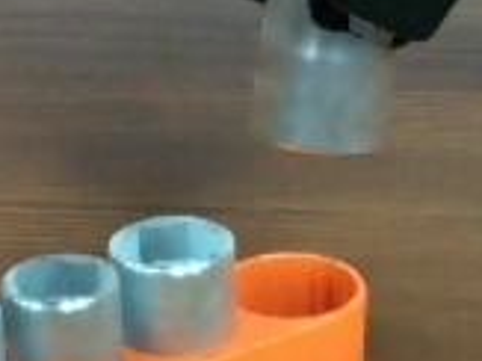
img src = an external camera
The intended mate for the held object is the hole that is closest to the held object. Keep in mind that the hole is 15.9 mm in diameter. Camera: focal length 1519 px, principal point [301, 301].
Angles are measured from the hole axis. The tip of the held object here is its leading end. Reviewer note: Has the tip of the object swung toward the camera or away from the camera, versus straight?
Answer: The tip has swung 11° toward the camera.
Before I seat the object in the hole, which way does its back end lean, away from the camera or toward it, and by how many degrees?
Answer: Away from the camera, by 11 degrees.
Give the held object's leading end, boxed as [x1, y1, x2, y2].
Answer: [248, 126, 383, 158]
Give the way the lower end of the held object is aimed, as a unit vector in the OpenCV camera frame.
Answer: [-0.14, 0.95, 0.29]
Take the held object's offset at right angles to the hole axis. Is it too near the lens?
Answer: No
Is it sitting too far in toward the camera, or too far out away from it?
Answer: Too far out away from it
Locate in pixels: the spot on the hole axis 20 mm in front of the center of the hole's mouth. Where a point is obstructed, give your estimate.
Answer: [289, 130]
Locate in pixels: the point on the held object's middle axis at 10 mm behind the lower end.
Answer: [328, 55]
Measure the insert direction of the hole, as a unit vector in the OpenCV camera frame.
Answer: [0.01, 0.88, 0.47]
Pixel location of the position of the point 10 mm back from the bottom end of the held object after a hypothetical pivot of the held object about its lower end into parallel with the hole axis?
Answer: [315, 59]
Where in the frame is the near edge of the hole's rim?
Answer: [290, 318]
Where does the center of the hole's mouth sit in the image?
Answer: [291, 285]
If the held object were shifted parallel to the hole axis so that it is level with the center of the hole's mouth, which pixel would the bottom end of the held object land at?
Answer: [316, 279]
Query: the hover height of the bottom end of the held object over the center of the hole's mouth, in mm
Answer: 18 mm
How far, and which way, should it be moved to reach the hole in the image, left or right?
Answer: 3 mm left
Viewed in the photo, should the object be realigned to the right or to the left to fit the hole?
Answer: Left
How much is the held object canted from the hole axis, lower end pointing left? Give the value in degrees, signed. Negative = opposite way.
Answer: 8
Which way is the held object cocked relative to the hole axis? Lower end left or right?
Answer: Left
